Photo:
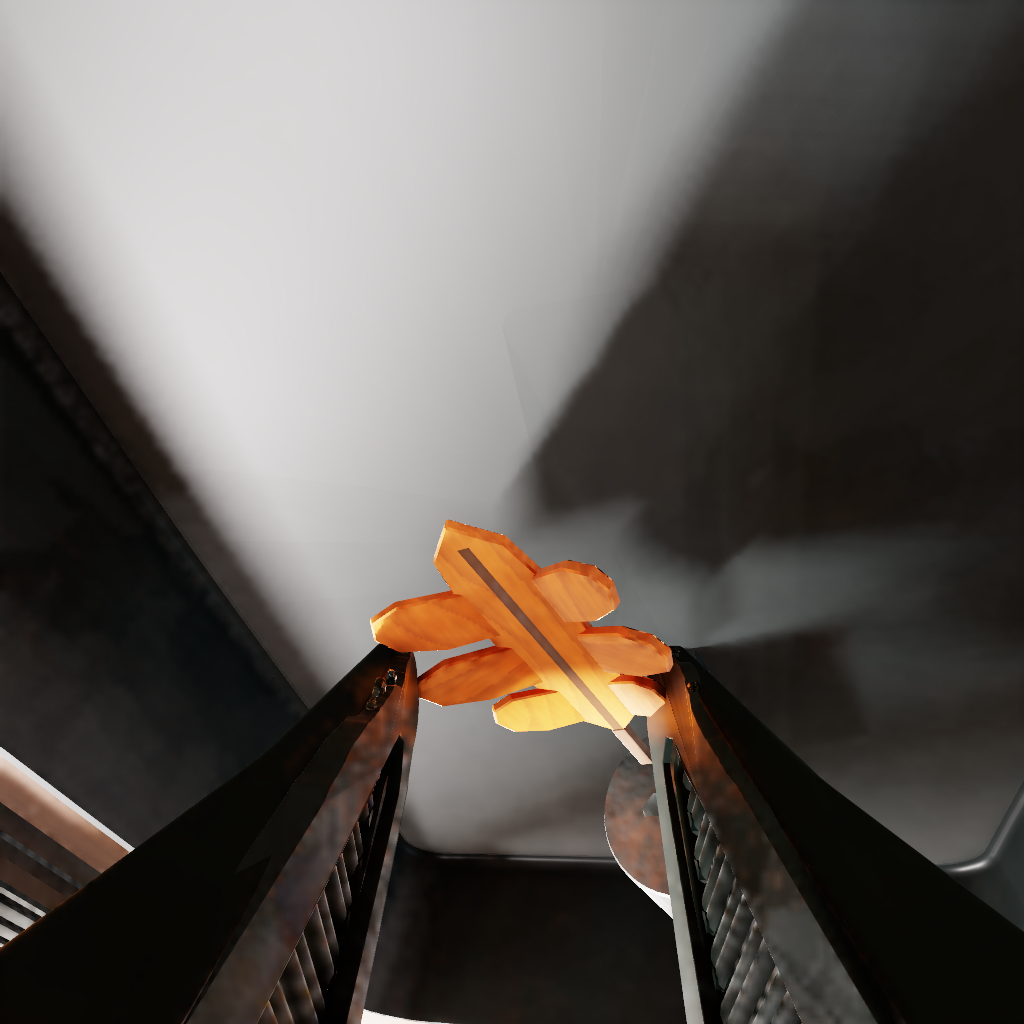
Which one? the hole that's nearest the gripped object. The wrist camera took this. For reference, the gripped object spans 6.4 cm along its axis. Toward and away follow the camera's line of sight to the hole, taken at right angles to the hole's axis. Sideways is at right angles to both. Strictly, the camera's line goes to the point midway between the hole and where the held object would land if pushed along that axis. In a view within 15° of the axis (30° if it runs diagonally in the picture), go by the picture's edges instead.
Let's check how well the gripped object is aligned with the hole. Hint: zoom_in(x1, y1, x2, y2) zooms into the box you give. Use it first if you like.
zoom_in(440, 550, 820, 930)
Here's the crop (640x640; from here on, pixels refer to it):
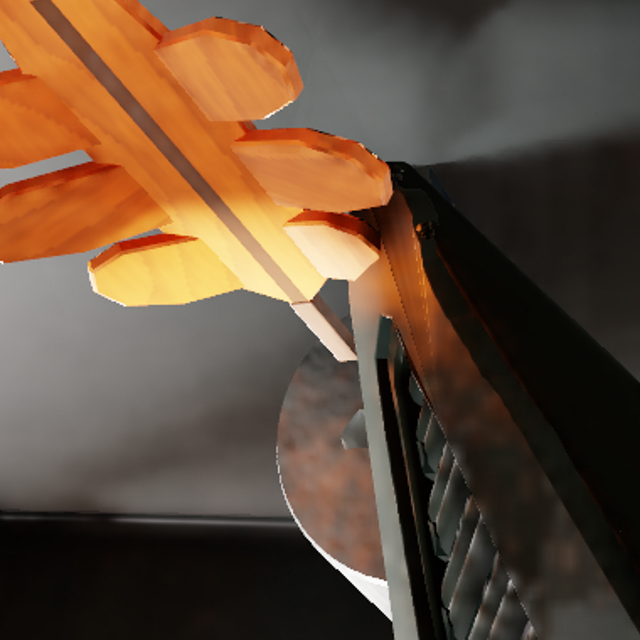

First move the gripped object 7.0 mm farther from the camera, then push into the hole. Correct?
No. That move goes the wrong way. Swing the gripped object's rear end 6° farther from the camera, pivoting on its leading end. Shift the gripped object 7.0 mm closer to the camera. Then slide it straight in.

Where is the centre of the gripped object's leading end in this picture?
[349, 352]

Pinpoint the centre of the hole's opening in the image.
[409, 423]

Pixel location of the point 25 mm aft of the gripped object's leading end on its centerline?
[249, 235]

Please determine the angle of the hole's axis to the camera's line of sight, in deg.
32

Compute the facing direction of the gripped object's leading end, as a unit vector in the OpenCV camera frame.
[0.48, 0.64, 0.60]

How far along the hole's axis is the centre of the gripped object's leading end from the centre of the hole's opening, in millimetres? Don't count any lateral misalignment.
5.0 mm

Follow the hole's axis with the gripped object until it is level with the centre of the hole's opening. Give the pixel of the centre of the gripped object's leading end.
[368, 375]

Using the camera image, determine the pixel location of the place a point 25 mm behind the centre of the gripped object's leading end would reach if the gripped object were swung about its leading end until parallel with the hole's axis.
[236, 215]
